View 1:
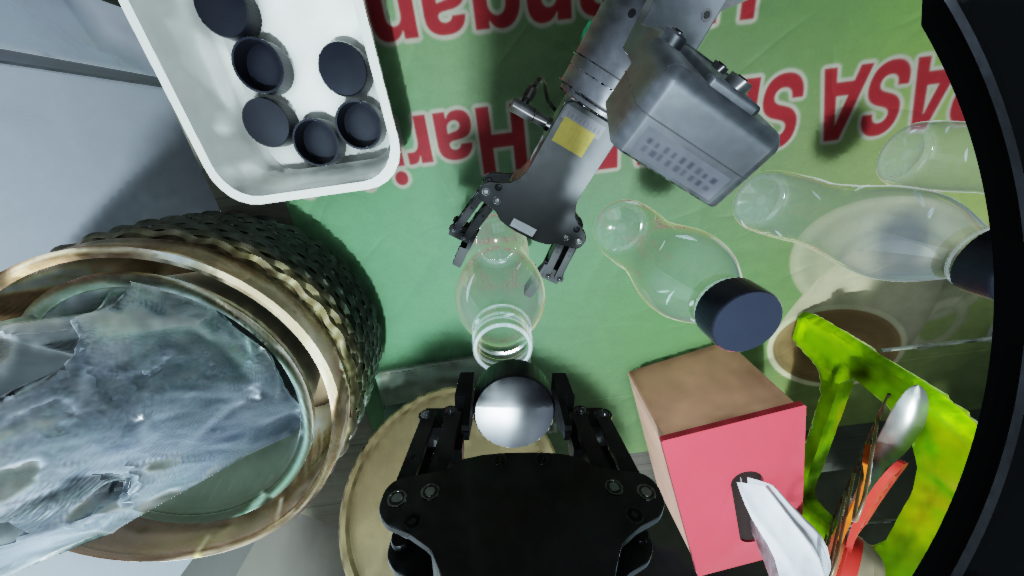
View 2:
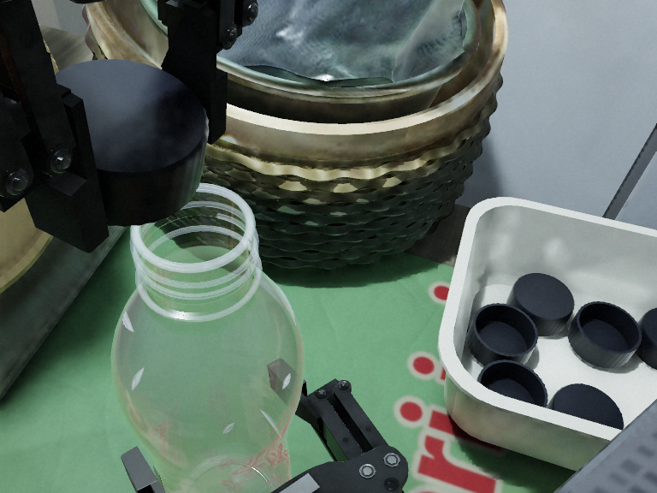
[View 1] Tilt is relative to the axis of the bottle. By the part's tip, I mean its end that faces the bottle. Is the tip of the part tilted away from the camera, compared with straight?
Yes

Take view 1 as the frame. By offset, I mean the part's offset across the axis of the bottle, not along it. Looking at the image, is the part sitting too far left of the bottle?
No

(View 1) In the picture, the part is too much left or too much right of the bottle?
Too much right

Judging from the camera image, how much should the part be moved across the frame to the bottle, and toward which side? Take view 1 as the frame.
4 mm toward the left

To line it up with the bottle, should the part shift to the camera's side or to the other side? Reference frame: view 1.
the camera's side
